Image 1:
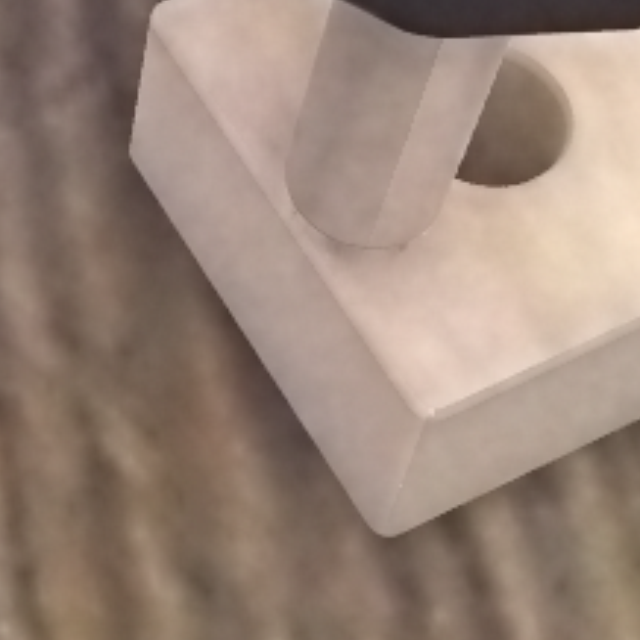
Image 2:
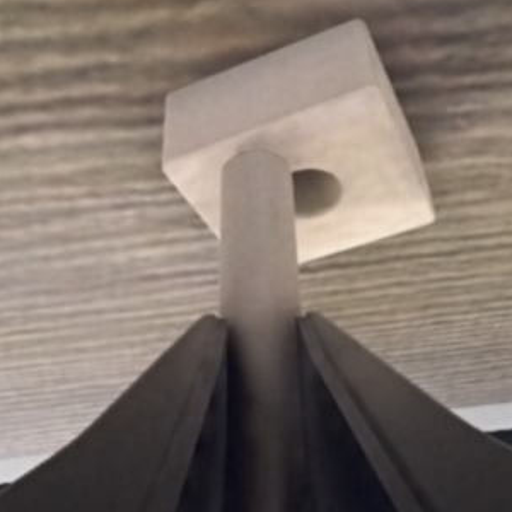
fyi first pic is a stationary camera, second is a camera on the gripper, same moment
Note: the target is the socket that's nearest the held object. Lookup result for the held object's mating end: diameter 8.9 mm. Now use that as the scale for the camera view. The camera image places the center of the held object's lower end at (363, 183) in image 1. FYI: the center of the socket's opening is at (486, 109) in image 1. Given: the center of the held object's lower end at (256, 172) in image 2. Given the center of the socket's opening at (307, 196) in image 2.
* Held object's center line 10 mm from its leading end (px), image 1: (398, 79)
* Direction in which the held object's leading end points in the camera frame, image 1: [-0.09, 0.57, 0.82]
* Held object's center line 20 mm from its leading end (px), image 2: (258, 308)
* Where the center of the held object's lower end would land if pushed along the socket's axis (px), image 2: (255, 153)
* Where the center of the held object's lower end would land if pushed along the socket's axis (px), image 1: (354, 215)
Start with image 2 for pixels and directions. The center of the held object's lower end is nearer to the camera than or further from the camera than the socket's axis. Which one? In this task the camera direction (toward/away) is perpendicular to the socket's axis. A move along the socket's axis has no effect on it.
Nearer
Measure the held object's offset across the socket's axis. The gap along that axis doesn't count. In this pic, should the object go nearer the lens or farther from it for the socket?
Farther
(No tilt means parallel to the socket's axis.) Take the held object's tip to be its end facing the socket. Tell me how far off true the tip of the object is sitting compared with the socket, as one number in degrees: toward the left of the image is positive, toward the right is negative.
-2°
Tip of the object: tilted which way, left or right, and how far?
2° to the right
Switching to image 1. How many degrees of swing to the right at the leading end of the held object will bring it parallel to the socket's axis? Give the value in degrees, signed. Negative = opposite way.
1
